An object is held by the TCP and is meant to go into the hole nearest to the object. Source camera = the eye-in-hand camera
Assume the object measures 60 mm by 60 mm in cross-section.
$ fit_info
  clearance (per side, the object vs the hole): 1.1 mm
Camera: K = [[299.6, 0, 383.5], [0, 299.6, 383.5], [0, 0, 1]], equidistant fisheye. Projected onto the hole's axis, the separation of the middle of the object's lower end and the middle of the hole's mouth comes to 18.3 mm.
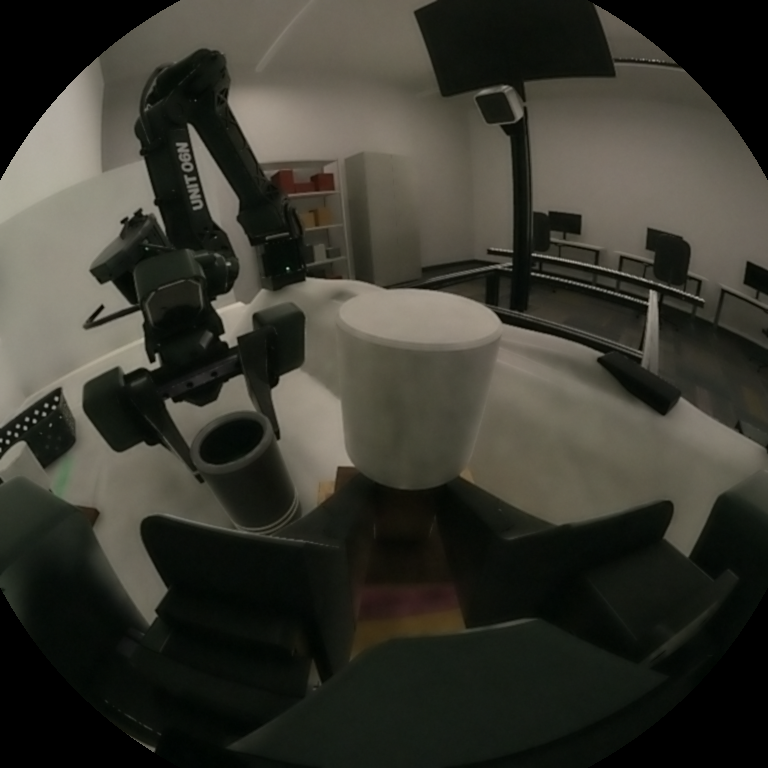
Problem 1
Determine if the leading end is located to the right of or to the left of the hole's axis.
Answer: right
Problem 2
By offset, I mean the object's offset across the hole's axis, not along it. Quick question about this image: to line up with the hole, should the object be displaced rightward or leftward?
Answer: It should be displaced leftward.
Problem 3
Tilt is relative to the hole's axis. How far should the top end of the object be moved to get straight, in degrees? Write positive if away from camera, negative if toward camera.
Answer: +2°
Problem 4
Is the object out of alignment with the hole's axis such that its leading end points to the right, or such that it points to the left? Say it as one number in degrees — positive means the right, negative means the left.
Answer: -5
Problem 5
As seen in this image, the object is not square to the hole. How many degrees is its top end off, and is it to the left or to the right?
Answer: 5 degrees, to the right
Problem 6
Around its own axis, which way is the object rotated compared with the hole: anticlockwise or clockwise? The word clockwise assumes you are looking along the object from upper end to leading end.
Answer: clockwise
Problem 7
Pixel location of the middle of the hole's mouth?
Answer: (399, 544)
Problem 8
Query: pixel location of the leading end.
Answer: (400, 527)
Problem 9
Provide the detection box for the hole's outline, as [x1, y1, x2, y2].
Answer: [336, 489, 477, 608]
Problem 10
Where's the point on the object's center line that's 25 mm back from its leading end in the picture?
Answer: (403, 494)
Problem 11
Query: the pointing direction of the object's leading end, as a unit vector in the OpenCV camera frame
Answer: [-0.02, 0.84, 0.54]
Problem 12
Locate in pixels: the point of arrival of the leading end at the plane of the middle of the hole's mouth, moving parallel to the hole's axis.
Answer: (401, 545)
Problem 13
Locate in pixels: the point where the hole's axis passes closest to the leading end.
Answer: (397, 525)
